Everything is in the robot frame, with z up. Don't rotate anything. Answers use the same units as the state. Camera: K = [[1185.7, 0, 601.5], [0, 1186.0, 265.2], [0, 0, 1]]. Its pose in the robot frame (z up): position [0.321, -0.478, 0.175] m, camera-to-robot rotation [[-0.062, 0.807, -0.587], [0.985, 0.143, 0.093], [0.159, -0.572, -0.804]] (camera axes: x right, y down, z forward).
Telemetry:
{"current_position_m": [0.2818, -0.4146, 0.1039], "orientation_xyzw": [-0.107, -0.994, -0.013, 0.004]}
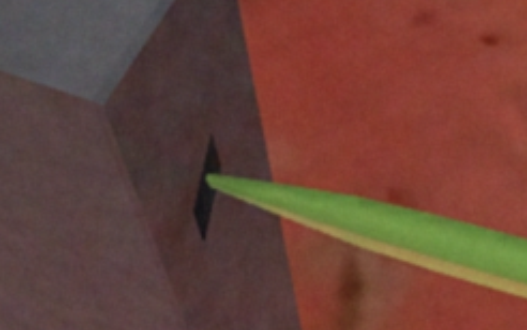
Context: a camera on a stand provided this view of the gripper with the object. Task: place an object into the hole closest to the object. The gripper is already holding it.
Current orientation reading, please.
[-0.107, -0.994, -0.013, 0.004]
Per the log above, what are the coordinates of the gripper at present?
[0.2818, -0.4146, 0.1039]
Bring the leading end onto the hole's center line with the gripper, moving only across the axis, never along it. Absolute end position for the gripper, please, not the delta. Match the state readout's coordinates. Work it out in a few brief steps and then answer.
Now at [0.2818, -0.4146, 0.1039]
Move by [-0.0007, 0.0001, -0.0023]
x: 0.2818 - 0.0007 = 0.2811
y: -0.4146 + 0.0001 = -0.4145
z: 0.1039 - 0.0023 = 0.1016
=> [0.2811, -0.4145, 0.1016]
